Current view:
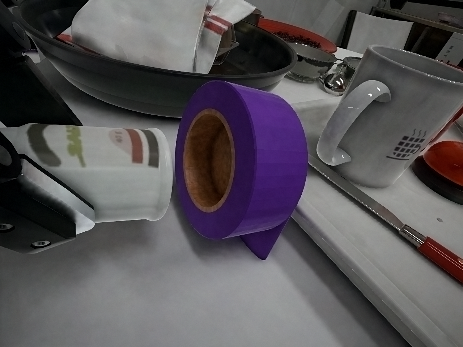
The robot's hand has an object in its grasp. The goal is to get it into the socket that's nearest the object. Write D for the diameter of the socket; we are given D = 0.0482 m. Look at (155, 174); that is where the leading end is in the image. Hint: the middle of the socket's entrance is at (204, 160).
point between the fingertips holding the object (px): (70, 180)
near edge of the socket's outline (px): (231, 159)
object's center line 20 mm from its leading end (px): (110, 174)
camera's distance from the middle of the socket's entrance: 12.9 cm
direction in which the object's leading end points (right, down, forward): [0.80, -0.01, 0.60]
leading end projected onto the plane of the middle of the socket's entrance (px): (197, 173)
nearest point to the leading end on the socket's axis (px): (160, 160)
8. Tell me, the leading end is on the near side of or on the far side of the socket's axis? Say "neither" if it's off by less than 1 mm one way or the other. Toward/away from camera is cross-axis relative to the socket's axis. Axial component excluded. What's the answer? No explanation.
far side
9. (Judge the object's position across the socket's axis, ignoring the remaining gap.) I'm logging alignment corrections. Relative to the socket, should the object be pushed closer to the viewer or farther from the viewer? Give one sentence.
It should be pushed closer to the viewer.
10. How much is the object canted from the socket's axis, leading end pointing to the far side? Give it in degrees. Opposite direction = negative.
1.0
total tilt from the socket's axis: 1.1 degrees
